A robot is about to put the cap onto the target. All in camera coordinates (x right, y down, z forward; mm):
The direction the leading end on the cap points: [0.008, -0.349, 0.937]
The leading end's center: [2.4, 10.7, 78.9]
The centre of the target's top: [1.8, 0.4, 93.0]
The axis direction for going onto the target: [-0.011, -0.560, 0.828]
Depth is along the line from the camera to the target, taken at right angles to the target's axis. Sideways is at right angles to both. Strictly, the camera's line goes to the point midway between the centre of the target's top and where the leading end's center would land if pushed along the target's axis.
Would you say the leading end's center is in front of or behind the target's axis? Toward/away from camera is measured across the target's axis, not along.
Behind

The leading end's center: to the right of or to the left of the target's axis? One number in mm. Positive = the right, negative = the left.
0

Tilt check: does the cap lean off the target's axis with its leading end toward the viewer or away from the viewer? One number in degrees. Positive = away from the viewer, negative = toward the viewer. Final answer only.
13.7

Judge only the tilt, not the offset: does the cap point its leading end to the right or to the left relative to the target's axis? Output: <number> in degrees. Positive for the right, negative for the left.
0.4
